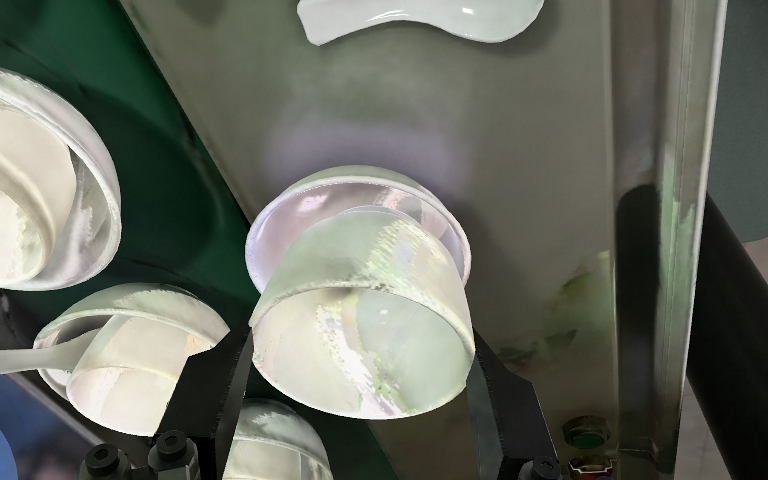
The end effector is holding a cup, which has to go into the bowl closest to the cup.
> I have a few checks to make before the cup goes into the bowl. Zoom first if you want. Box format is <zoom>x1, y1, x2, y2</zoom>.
<zoom>240, 0, 650, 410</zoom>
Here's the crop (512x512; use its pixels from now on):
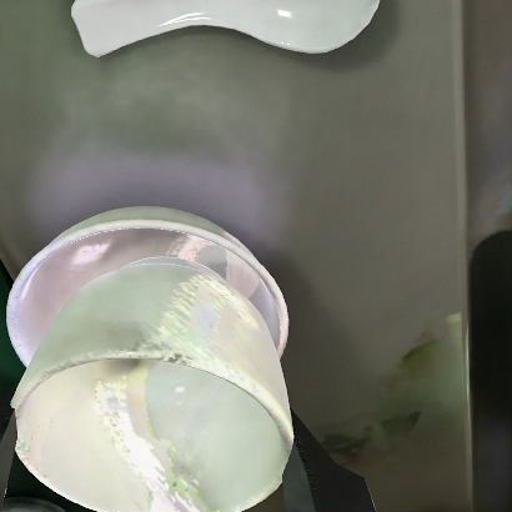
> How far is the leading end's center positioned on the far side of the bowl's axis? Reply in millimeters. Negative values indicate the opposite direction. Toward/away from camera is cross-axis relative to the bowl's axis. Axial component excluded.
-15.3
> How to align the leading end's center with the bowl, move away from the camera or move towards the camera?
Away
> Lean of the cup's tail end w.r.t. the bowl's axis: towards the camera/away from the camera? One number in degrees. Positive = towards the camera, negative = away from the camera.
-1
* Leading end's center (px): [169, 309]
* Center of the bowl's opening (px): [147, 335]
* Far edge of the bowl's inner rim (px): [143, 418]
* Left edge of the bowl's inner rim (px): [13, 328]
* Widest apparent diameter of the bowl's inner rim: 267 px
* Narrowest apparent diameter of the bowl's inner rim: 188 px
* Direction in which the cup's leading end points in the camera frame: [0.09, -0.68, 0.73]
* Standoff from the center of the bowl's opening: 4.0 mm
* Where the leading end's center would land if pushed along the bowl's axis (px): [170, 300]
